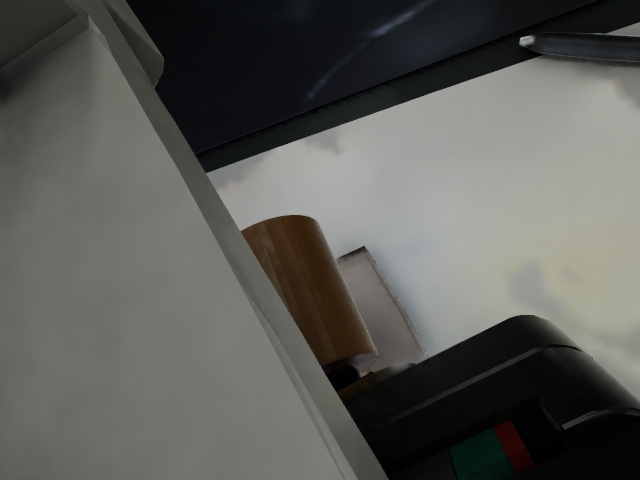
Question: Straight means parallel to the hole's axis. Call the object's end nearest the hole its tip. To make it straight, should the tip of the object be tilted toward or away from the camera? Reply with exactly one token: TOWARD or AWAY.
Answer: AWAY
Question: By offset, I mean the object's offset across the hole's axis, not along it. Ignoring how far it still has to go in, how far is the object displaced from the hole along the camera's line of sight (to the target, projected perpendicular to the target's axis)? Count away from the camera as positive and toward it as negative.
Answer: -2 mm
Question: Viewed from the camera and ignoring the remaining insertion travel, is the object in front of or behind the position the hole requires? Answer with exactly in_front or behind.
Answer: in_front
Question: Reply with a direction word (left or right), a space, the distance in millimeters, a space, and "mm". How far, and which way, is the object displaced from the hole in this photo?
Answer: right 4 mm
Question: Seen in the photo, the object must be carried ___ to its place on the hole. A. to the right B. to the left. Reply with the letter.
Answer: B
